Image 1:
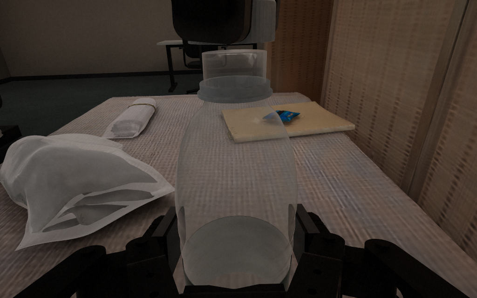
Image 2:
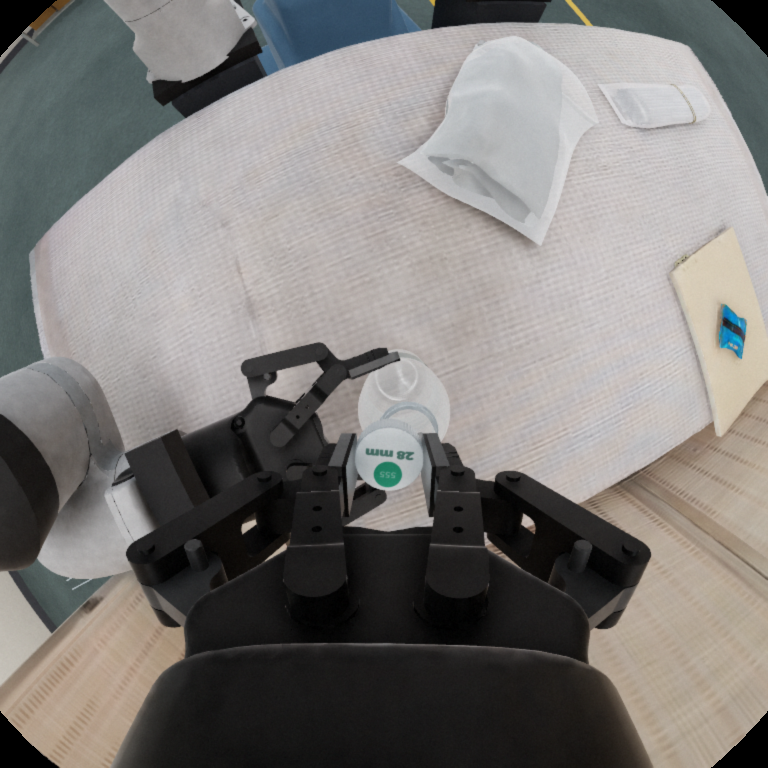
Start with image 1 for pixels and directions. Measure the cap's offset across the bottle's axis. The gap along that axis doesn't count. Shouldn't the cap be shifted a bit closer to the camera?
No
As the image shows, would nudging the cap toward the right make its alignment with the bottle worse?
No
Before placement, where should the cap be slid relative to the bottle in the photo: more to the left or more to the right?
It should be slid more to the right.
